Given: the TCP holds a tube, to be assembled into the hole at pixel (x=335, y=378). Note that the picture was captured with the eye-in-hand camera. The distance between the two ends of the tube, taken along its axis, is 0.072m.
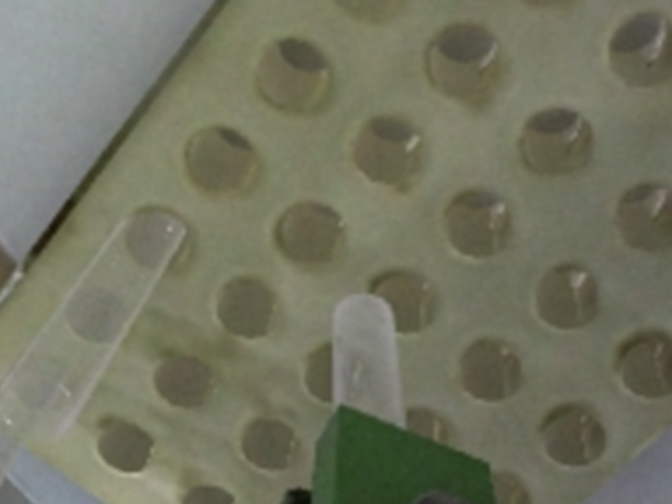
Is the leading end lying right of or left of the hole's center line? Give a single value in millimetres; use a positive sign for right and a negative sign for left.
+3.0
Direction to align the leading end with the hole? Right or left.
Left
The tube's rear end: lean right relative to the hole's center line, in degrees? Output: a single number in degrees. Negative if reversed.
+7.1
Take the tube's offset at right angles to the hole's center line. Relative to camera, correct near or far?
Far
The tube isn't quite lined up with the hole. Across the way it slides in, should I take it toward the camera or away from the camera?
away
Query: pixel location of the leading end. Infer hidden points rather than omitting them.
(362, 318)
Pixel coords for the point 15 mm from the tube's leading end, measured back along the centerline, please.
(365, 365)
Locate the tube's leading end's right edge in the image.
(392, 322)
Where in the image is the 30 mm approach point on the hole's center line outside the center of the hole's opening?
(314, 483)
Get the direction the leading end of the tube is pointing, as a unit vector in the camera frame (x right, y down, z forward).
[-0.03, -0.35, 0.94]
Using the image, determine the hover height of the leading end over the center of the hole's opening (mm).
1.3
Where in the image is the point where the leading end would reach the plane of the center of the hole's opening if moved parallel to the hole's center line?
(363, 315)
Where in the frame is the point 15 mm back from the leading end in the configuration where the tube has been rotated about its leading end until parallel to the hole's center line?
(354, 364)
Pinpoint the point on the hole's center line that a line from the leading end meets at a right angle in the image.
(334, 381)
